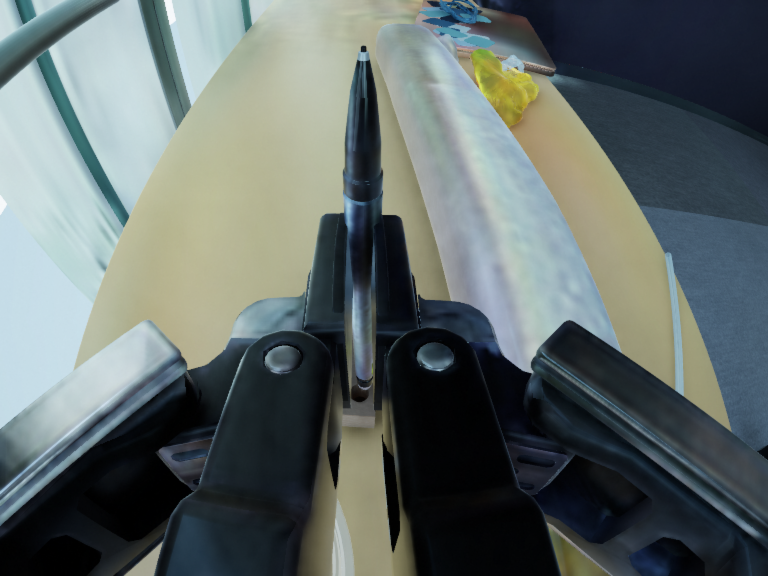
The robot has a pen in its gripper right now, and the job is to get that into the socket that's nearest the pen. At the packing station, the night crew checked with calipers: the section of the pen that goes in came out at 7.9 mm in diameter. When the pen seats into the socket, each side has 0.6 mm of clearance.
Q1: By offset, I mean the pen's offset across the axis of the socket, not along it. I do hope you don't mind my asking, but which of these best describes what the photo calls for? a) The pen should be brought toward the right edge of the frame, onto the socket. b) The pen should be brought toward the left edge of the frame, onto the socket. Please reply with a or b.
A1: b
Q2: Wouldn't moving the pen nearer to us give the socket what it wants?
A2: Yes
